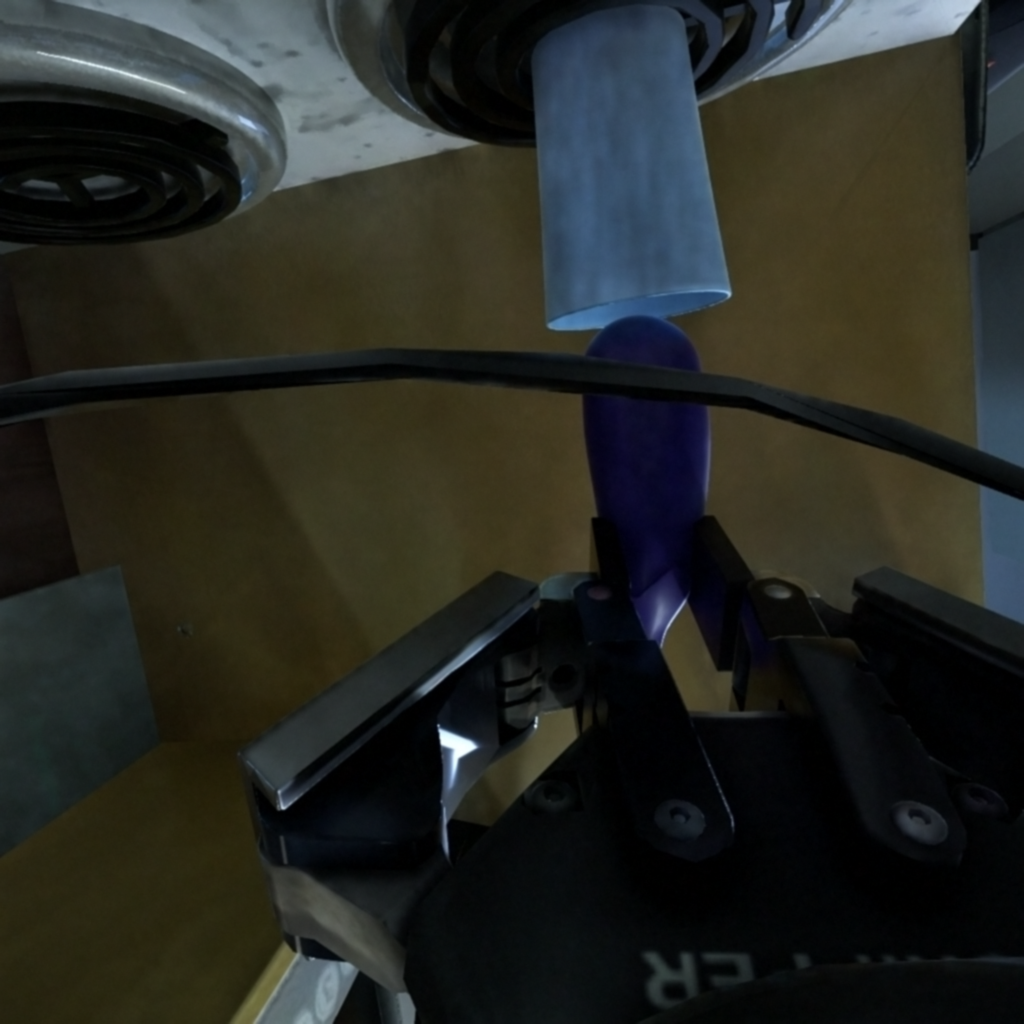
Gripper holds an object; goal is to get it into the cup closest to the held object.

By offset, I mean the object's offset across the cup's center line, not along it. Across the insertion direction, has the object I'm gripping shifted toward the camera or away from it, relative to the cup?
It has shifted toward the camera.
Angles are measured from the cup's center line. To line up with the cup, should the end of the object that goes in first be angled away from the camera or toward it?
toward
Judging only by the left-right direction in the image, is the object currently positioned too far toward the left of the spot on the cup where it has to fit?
Yes
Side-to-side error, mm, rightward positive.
-0.7 mm
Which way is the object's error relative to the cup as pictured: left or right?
Left
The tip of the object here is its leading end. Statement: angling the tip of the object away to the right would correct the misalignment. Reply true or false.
false
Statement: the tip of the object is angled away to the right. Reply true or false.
true
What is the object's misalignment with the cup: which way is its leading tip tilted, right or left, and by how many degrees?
Right, 2 degrees
